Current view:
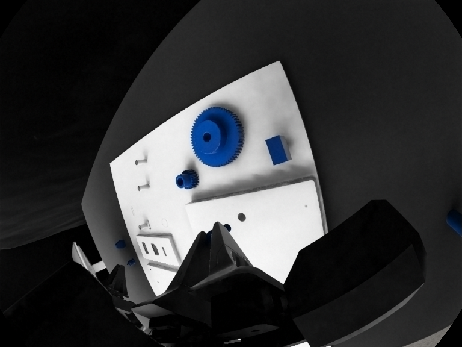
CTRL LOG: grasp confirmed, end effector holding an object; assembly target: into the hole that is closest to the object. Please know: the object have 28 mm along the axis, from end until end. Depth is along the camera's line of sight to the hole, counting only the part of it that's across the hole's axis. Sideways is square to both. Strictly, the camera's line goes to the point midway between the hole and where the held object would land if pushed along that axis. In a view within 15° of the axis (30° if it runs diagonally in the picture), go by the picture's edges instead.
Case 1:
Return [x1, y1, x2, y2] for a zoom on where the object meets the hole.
[190, 170, 290, 270]
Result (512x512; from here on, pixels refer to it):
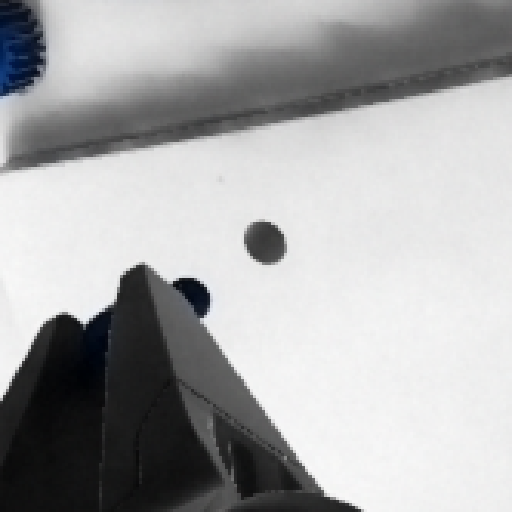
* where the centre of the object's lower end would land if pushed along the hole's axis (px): [253, 250]
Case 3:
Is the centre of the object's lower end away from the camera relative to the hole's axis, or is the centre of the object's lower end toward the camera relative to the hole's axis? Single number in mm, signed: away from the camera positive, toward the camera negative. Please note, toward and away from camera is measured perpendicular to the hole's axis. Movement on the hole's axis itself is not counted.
3
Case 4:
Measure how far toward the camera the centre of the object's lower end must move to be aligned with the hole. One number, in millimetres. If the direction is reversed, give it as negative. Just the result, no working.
3
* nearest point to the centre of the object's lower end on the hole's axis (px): [200, 290]
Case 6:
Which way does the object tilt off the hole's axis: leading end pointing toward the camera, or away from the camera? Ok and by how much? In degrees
Unclear from this view: probably between 2 degrees toward and 28 degrees away. I'd look again from closer, or from another side.
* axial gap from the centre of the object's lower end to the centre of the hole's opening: 24 mm
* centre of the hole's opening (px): [264, 242]
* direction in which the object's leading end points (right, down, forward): [0.34, -0.01, 0.94]
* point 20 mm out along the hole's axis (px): [211, 282]
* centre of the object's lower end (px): [189, 298]
